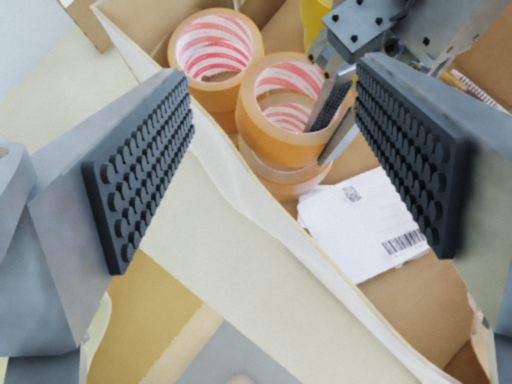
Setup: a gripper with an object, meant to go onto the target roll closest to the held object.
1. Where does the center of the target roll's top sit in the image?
(287, 137)
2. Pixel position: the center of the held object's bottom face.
(288, 120)
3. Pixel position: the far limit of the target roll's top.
(287, 91)
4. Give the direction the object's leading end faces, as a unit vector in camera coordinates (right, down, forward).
[-0.16, 0.43, 0.89]
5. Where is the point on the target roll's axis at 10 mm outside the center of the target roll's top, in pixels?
(287, 133)
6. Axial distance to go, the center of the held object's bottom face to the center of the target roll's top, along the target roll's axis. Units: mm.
Hard to tell from this far: roughly 1 to 46 mm. A closer look would settle it.
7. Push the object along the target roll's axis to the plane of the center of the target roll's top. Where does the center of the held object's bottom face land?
(288, 136)
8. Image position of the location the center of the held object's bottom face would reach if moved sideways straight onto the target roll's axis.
(287, 120)
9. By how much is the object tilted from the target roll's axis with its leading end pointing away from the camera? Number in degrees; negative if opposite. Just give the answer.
-10
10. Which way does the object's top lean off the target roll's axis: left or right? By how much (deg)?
right, 13°
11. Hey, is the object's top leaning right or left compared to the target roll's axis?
right
